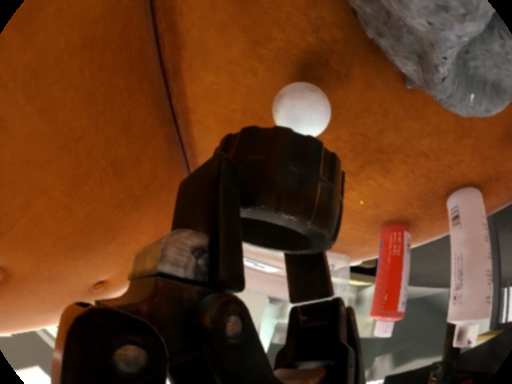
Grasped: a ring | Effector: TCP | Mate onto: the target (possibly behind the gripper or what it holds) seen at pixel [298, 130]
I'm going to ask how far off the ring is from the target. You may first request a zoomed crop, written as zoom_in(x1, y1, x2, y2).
zoom_in(200, 110, 380, 290)
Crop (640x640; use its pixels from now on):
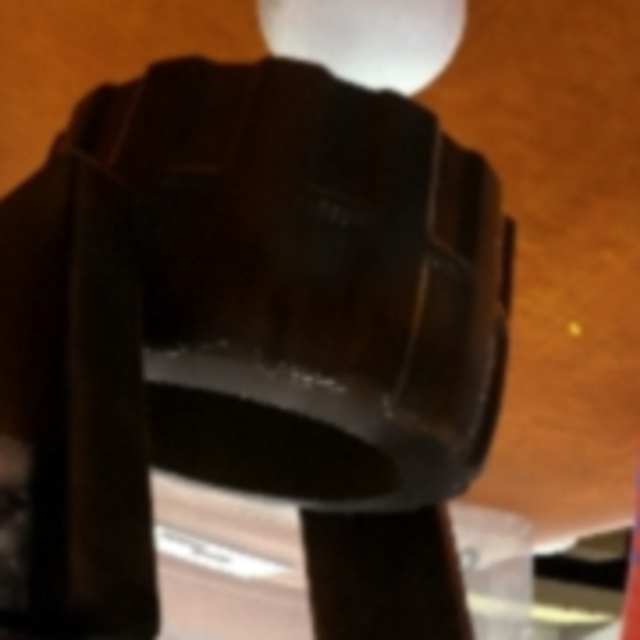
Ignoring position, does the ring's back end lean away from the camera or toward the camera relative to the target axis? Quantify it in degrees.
0 degrees
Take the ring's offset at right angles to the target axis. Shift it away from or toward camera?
Away
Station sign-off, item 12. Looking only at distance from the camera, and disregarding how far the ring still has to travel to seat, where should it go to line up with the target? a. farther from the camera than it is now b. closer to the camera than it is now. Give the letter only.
a
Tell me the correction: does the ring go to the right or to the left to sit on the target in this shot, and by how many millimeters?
To the right, 5.9 millimeters
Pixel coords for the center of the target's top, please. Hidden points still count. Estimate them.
(350, 72)
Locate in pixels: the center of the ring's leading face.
(278, 220)
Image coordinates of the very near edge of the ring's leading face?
(304, 53)
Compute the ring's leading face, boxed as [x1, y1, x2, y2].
[54, 47, 516, 328]
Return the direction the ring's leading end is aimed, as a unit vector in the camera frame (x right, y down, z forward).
[0.24, -0.87, 0.44]
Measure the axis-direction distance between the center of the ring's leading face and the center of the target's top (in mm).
34.3
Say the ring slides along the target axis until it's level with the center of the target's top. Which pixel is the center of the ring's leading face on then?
(317, 45)
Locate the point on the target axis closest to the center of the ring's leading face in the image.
(317, 248)
